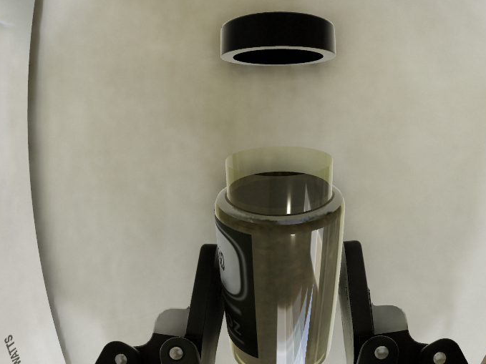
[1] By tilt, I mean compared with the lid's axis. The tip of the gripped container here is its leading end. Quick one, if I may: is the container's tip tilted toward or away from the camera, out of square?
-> Toward
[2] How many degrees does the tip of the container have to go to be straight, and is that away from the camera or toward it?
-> 7°, away from the camera
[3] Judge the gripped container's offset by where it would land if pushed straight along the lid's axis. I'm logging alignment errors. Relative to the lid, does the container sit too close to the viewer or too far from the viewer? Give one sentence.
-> It sits too close to the viewer.
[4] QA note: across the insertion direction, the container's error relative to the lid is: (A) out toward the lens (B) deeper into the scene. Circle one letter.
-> A
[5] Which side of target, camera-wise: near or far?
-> Near.
